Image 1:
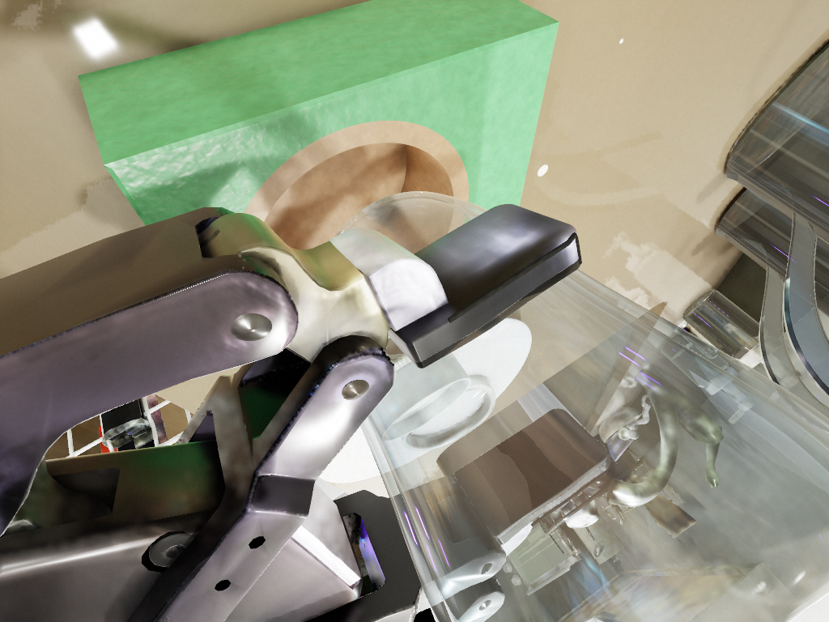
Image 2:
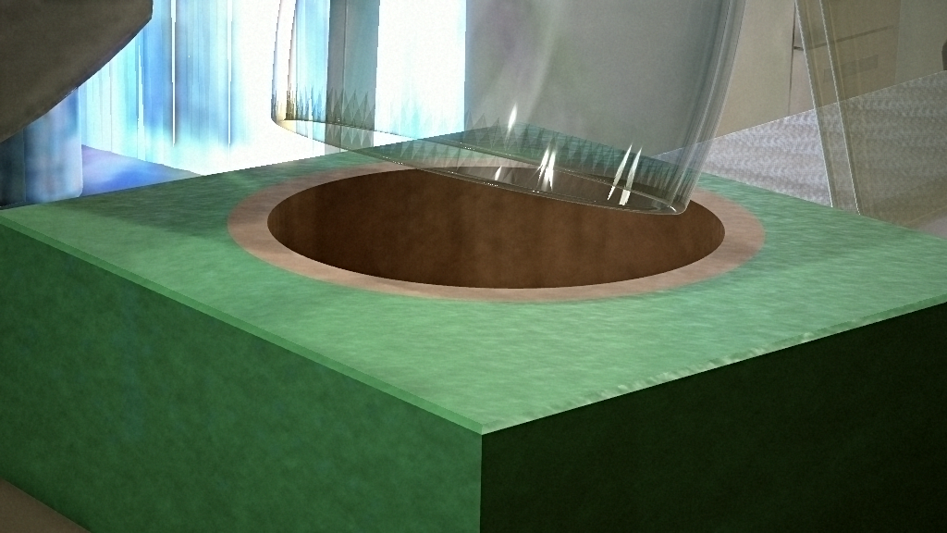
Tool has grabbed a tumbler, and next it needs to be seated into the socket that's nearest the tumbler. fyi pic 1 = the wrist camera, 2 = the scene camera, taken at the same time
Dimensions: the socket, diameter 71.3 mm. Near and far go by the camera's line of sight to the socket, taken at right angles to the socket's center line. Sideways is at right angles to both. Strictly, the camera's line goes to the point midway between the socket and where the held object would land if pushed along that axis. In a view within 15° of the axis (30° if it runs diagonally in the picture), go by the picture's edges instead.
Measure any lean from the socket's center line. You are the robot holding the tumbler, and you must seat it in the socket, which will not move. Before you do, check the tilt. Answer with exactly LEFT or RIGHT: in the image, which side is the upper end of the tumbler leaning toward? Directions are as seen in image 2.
RIGHT

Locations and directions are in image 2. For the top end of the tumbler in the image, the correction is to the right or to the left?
left

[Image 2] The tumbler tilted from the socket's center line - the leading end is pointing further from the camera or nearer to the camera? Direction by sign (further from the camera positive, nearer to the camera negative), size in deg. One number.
-18.2

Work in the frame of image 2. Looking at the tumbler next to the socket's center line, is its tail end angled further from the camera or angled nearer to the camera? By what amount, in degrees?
18.2° further

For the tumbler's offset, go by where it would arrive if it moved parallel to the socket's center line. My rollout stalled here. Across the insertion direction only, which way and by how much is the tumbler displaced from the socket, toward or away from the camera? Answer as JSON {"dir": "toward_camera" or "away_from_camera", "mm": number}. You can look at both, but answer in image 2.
{"dir": "toward_camera", "mm": 15.3}

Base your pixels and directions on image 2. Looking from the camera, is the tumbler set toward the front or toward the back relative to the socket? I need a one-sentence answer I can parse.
It is set toward the front.
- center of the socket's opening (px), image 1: (363, 245)
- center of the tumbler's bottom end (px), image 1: (408, 282)
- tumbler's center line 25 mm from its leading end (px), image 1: (438, 318)
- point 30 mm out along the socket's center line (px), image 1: (409, 308)
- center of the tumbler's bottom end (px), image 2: (476, 169)
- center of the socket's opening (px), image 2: (496, 221)
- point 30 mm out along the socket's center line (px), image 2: (500, 31)
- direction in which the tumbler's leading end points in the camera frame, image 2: [-0.22, 0.98, -0.03]
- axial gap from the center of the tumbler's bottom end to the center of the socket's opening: 12.2 mm
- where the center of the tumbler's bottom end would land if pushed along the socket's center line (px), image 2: (475, 247)
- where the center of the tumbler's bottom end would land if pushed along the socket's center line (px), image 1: (390, 259)

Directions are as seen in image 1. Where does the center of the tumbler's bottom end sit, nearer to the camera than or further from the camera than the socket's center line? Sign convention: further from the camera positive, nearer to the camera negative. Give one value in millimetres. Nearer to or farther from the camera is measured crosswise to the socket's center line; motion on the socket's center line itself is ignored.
+14.9

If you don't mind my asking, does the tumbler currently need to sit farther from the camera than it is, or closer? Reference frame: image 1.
closer

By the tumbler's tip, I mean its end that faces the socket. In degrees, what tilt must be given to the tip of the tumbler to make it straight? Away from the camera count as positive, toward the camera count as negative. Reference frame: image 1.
-21.3°

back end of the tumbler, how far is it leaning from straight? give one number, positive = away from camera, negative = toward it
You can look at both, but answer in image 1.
-21.3°
